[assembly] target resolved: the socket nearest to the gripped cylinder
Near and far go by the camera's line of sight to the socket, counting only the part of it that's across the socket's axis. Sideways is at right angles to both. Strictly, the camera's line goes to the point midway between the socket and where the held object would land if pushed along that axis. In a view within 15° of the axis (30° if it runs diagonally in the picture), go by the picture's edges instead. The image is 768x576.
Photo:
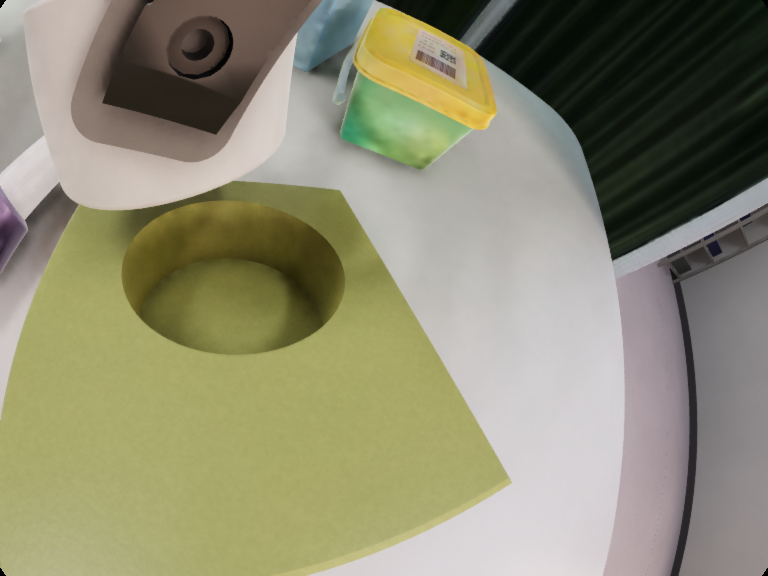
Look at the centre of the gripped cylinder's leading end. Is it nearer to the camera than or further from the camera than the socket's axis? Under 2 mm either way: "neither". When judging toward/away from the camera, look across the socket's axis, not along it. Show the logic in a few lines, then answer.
Leading end at [170, 138], socket at [234, 258]
Gap along the axis ≈ 23.0 mm
Pushed straight in, it lands at [168, 222]
Its miss has a component of 35.9 px further from the camera
Scale that way ≈ 2.38 px/mm
Offset = 35.9 / 2.38 = 15.1 mm
Answer: further

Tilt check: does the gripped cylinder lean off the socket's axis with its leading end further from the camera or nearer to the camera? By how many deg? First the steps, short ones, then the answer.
Leading end at [170, 138]
10 mm back along its center line: [166, 97]
If it were straight, that would be at [175, 95]
The difference has a component of 1.4 px nearer to the camera
At about 1.17 px/mm, that's 1.4 / 1.17 = 1.2 mm
Its tail end leans asin(1.2 / 10) = 7° that way, so its leading end points further from the camera
Answer: 7° further

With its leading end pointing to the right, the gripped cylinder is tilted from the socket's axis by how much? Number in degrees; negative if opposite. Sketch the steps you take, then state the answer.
Leading end at [170, 138]
10 mm back along its center line: [166, 97]
If it were straight, that would be at [175, 95]
The difference has a component of 7.8 px to the left
At about 4.36 px/mm, that's 7.8 / 4.36 = 1.8 mm
Its tail end leans asin(1.8 / 10) = 10° that way, so its leading end points to the right
Answer: +10
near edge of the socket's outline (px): [251, 354]
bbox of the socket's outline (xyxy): [121, 200, 345, 354]
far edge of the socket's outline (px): [228, 200]
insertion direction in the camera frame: [-0.35, 0.72, 0.60]
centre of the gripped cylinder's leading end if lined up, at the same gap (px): [246, 167]
